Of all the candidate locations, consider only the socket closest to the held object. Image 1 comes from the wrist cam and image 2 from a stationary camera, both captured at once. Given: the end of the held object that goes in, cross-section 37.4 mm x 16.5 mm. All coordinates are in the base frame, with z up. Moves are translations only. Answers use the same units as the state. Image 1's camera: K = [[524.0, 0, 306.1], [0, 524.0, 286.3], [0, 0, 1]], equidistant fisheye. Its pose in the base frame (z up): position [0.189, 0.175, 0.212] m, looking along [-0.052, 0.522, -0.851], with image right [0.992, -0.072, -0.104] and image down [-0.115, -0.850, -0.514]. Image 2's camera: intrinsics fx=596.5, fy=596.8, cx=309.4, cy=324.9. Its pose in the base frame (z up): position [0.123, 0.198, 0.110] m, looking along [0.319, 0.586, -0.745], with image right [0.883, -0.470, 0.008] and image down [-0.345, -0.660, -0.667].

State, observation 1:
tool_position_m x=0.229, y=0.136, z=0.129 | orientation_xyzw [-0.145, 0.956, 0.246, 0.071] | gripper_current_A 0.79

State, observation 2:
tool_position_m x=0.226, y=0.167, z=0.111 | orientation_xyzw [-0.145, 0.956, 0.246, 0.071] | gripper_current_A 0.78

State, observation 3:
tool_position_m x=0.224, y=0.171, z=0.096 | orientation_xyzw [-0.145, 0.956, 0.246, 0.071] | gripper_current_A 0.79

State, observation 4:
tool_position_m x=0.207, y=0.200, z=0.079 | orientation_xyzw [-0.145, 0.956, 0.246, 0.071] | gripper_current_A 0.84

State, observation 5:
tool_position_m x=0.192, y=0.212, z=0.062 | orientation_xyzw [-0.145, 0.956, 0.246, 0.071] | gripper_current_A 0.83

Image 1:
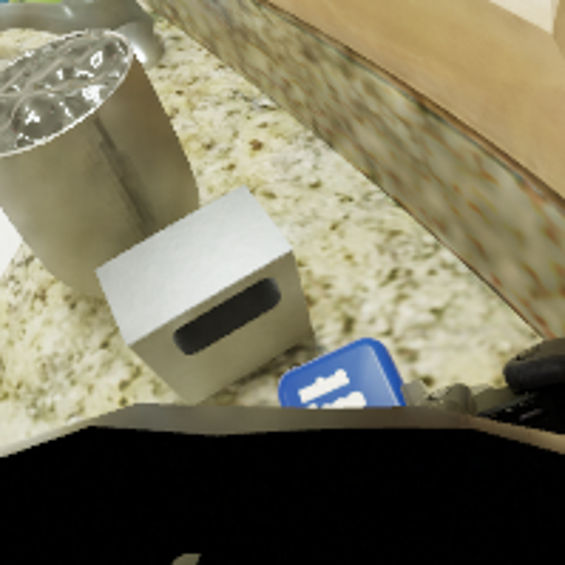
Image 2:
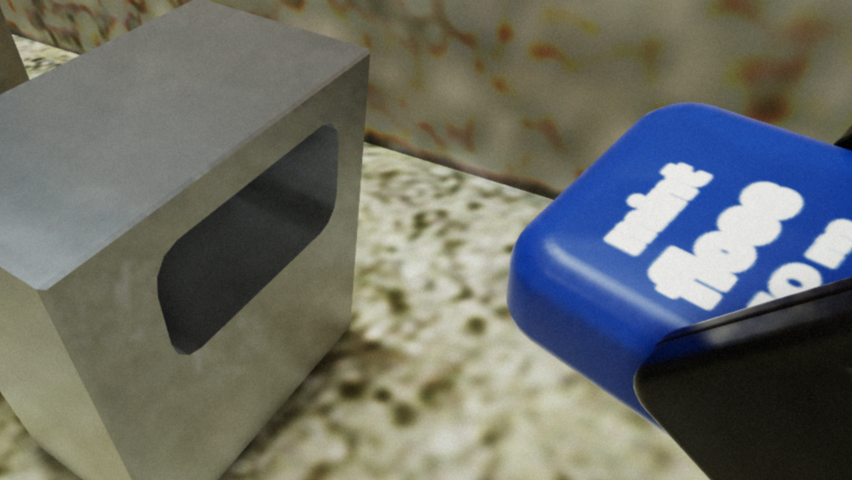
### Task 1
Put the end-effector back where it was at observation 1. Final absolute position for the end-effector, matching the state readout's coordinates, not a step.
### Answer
x=0.229, y=0.136, z=0.129

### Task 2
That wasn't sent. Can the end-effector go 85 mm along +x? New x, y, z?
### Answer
x=0.277, y=0.212, z=0.062
